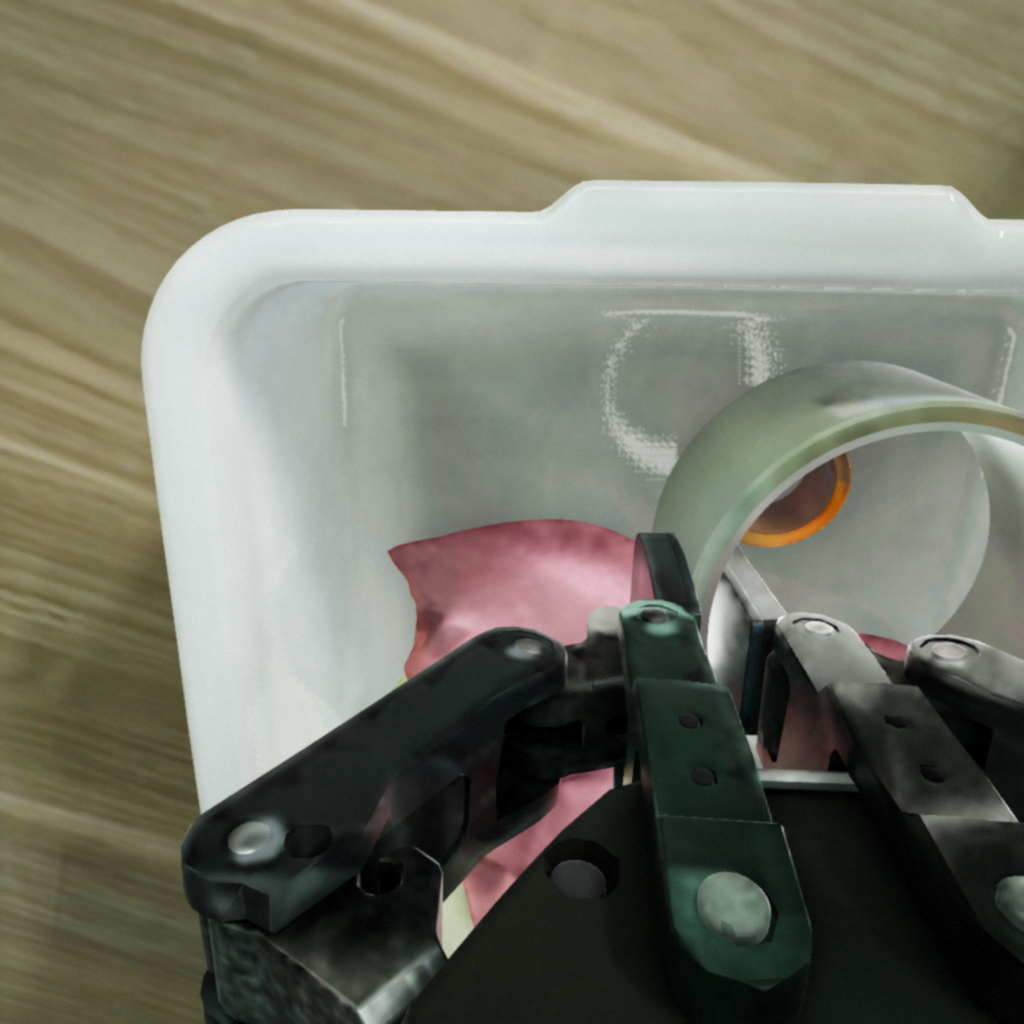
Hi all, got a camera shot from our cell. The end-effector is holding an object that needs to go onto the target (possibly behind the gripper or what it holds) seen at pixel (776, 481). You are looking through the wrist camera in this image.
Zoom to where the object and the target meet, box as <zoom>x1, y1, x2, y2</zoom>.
<zoom>544, 270, 1024, 750</zoom>
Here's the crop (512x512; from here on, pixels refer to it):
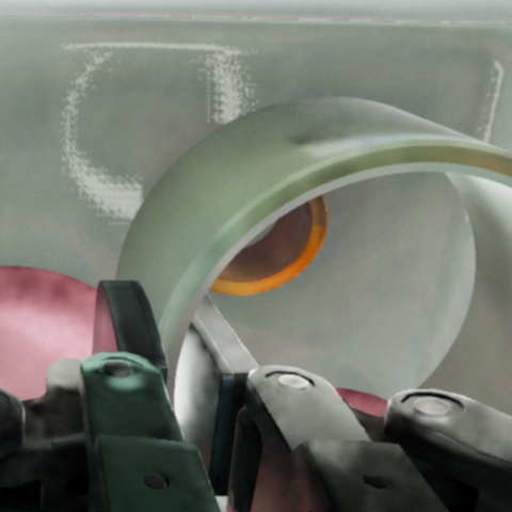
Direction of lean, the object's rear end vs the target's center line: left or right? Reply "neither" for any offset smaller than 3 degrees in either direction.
neither
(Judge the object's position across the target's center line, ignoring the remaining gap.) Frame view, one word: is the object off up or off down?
up
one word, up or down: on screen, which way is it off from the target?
up
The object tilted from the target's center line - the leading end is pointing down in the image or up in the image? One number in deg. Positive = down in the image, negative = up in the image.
1
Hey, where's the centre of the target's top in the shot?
(247, 226)
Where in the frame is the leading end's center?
(302, 291)
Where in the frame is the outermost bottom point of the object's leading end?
(279, 459)
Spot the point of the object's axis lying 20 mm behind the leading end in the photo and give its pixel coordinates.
(335, 327)
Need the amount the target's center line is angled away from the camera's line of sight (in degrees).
24
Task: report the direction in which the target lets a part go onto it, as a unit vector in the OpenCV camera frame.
[0.03, -0.34, 0.94]
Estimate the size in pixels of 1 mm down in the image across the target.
3.2
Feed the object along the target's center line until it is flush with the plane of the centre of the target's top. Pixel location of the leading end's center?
(228, 207)
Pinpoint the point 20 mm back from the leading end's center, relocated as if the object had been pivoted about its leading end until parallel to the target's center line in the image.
(336, 328)
